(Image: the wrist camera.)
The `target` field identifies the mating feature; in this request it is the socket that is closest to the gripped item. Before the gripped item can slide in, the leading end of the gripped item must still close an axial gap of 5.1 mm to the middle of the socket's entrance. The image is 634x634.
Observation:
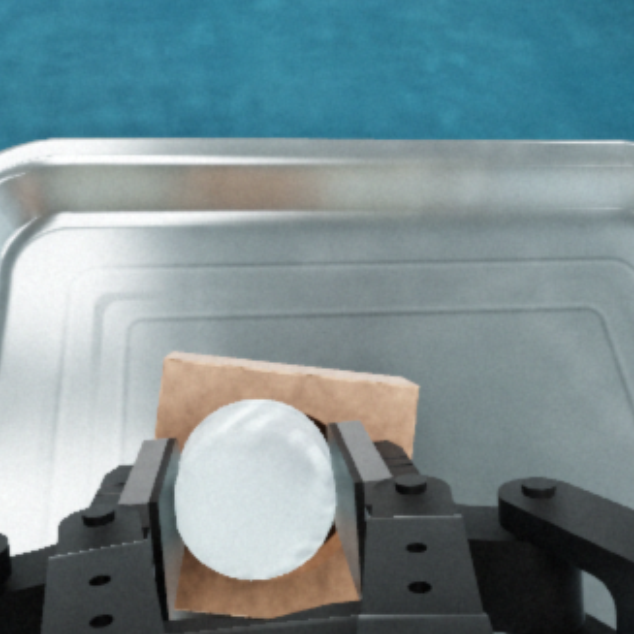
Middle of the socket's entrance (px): (274, 493)
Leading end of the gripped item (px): (255, 472)
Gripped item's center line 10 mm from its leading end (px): (257, 490)
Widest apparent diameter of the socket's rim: 171 px
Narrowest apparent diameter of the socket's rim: 167 px
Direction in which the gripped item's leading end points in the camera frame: [-0.07, -0.10, 0.99]
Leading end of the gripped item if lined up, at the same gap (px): (275, 499)
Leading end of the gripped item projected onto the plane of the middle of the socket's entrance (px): (255, 467)
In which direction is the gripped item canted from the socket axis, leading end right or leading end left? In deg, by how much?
2° left
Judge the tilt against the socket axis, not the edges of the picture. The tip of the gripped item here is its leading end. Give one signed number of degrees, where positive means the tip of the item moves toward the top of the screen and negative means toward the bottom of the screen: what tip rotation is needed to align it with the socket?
-8
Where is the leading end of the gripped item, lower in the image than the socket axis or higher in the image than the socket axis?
Higher
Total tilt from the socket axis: 8°
